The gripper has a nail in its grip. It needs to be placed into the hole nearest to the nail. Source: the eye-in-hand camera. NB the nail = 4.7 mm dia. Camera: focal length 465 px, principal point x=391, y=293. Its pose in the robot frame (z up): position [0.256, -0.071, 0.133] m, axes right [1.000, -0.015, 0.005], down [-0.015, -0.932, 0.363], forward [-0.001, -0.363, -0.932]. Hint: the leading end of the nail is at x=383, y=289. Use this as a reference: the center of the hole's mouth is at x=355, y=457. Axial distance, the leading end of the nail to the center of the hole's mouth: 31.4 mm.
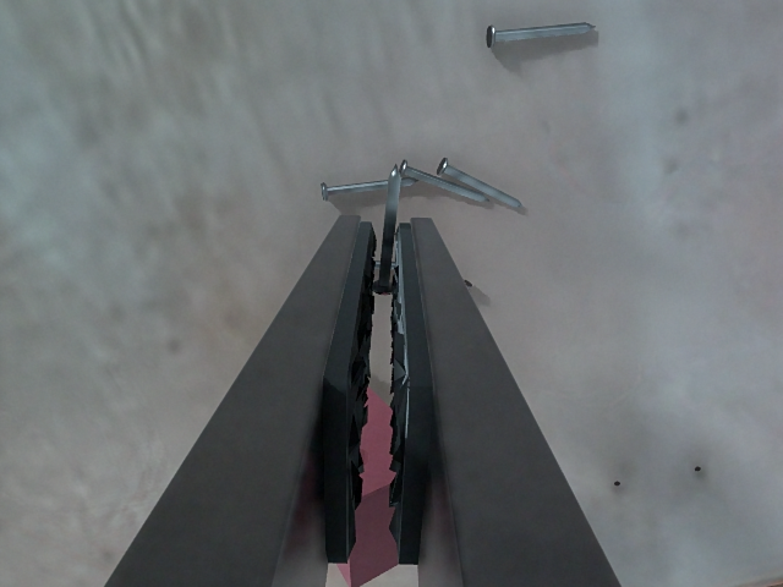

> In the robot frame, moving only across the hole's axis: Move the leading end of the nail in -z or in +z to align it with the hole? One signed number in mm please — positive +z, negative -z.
9.5
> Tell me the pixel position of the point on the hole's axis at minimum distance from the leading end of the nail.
x=347, y=309
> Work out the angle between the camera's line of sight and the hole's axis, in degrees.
49 degrees
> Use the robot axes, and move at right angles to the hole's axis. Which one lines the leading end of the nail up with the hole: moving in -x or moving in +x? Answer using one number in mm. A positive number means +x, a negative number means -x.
-6.0
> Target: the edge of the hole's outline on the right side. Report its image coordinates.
x=369, y=457
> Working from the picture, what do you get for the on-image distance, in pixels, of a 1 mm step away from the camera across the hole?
3.5
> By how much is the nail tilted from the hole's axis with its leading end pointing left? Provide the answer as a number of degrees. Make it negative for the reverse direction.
6
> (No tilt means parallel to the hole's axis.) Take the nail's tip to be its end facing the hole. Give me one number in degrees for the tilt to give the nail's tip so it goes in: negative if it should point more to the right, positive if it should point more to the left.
-6°
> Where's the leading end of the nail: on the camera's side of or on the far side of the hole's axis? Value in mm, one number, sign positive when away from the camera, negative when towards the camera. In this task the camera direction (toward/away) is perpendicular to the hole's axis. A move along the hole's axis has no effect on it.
9.2
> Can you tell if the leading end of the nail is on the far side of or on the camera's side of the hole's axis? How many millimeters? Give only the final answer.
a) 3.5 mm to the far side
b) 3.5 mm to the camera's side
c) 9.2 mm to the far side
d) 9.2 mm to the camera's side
c
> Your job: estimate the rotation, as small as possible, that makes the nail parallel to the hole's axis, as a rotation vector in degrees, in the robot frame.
[-11, 0, 6]
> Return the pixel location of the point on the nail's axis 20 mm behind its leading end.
x=393, y=187
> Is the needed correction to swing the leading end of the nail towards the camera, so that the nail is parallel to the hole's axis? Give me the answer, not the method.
Yes
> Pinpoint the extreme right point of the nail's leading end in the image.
x=395, y=289
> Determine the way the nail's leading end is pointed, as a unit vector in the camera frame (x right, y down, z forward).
[-0.10, 0.85, 0.53]
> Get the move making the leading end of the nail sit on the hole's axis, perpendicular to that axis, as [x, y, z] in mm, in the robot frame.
[-6.0, 0.0, 9.5]
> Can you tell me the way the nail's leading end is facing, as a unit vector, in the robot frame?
[-0.11, -0.98, -0.18]
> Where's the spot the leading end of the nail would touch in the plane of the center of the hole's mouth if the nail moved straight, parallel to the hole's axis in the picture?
x=386, y=426
